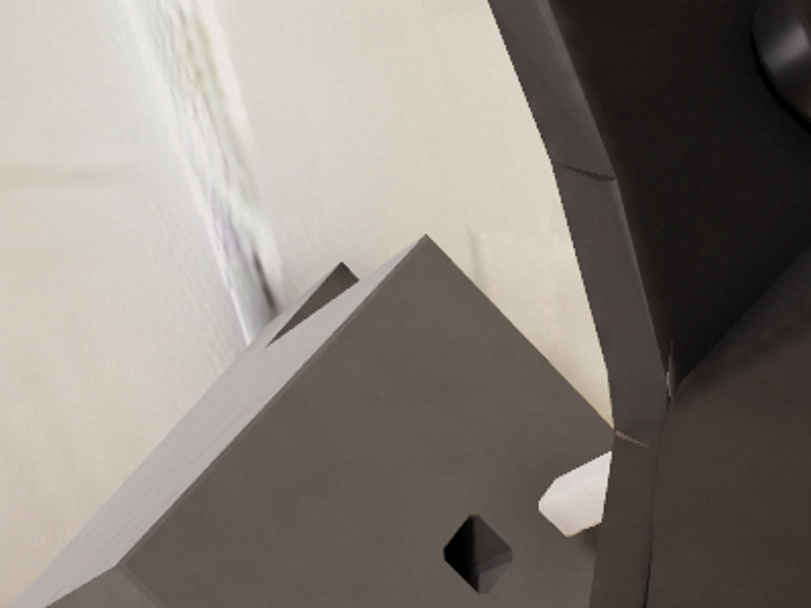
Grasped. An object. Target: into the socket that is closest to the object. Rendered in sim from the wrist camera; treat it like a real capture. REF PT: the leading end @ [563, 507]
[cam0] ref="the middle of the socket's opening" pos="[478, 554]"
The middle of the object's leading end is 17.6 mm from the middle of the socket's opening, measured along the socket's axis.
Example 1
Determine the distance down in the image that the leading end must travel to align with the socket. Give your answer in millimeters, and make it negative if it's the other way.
1.0
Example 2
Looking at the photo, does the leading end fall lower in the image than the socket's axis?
No
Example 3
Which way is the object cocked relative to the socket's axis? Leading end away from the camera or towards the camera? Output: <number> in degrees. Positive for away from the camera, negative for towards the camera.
2
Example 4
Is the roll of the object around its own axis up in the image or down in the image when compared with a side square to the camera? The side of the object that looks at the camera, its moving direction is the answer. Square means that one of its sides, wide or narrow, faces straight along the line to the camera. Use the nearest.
Down
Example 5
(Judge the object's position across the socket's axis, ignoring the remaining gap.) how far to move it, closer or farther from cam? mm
closer, 1.8 mm
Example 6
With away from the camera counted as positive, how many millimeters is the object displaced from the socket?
1.8 mm
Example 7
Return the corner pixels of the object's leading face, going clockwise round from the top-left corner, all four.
[558, 475], [591, 508], [569, 539], [535, 506]
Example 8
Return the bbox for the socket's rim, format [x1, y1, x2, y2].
[439, 510, 517, 599]
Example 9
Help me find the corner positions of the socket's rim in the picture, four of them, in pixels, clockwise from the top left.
[473, 510], [517, 554], [484, 599], [439, 554]
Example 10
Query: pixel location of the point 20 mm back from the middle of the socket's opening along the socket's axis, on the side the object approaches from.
[565, 516]
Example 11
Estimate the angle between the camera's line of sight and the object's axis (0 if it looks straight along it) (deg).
32
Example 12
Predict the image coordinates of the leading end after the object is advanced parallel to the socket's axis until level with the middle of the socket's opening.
[488, 540]
